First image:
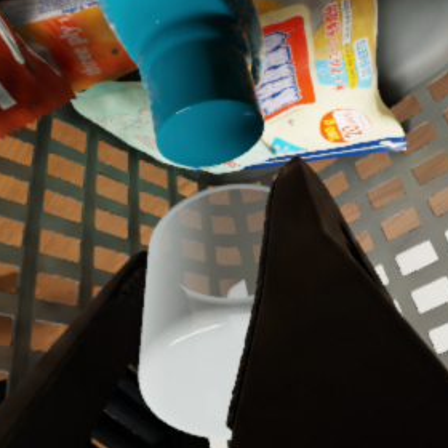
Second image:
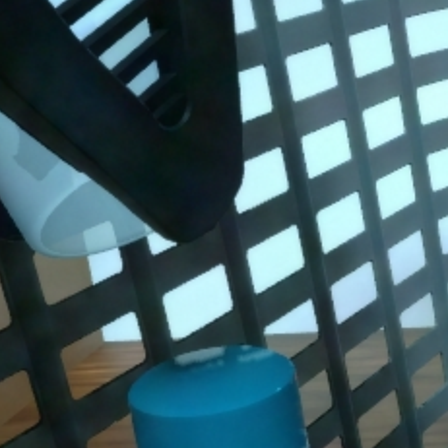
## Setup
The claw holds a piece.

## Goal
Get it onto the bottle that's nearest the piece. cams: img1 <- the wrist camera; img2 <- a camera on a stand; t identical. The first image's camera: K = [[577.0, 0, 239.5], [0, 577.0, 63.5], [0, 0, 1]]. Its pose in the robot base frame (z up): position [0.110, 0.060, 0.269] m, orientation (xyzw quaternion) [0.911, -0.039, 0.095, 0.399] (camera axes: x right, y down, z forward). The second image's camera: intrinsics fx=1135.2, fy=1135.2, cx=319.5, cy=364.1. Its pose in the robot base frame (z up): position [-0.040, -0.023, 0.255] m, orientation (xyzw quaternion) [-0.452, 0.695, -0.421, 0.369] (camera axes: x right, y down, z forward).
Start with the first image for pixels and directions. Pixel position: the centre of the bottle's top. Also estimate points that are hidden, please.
(211, 139)
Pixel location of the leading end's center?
(236, 246)
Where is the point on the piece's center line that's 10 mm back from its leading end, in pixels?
(240, 291)
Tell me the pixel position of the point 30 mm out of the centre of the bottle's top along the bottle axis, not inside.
(238, 261)
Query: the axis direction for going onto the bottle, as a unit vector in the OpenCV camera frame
[-0.20, -0.72, 0.66]
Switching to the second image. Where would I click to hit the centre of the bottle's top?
(210, 374)
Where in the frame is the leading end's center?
(135, 192)
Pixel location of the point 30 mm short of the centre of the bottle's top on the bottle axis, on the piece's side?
(174, 182)
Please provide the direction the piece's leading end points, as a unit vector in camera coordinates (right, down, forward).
[0.36, 0.77, 0.53]
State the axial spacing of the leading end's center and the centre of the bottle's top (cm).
3.0 cm
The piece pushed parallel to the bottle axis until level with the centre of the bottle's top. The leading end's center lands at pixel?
(173, 384)
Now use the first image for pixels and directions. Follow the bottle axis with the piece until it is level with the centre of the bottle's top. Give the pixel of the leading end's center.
(209, 124)
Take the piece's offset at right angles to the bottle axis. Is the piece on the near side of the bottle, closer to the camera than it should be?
Yes
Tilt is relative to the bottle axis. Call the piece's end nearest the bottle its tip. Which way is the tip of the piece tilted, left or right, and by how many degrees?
Right, 5 degrees
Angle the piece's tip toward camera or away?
toward
